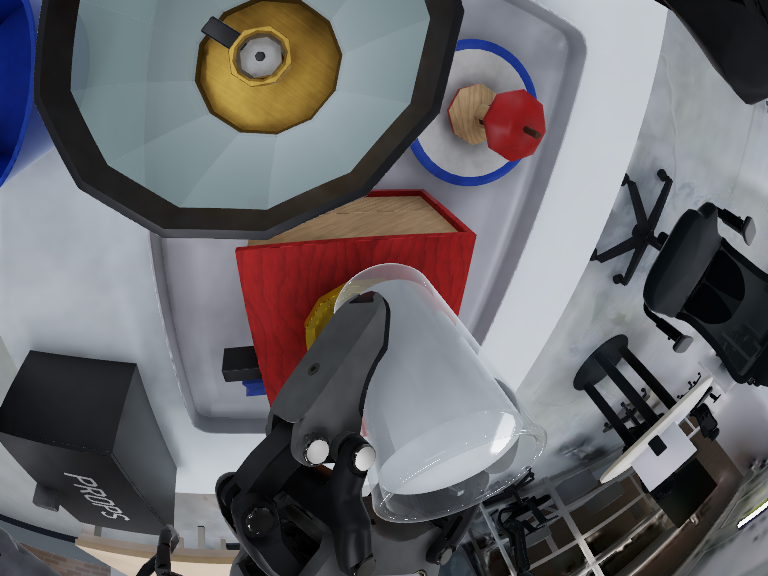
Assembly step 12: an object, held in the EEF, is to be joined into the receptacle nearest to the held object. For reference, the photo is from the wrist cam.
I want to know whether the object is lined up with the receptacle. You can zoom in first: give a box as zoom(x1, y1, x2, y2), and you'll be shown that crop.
zoom(80, 110, 530, 560)
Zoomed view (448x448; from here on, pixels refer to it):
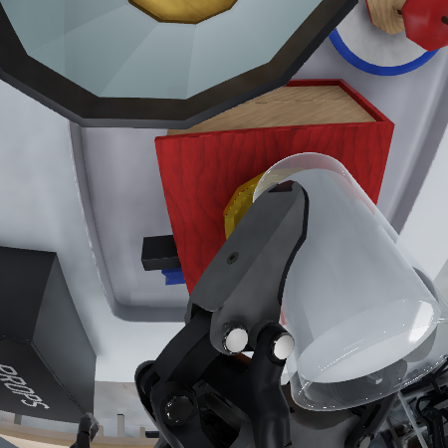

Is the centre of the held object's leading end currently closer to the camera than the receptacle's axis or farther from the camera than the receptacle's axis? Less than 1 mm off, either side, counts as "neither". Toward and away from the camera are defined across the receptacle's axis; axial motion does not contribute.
Closer

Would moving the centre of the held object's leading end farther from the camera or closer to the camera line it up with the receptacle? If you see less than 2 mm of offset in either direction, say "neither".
Farther
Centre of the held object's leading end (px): (302, 194)
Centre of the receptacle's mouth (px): (283, 223)
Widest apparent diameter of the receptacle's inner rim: 103 px
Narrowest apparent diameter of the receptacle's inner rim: 75 px
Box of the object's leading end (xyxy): [253, 151, 347, 232]
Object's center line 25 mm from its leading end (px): (317, 228)
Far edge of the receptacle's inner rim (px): (297, 254)
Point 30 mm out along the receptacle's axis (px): (298, 265)
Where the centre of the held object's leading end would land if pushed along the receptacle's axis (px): (299, 187)
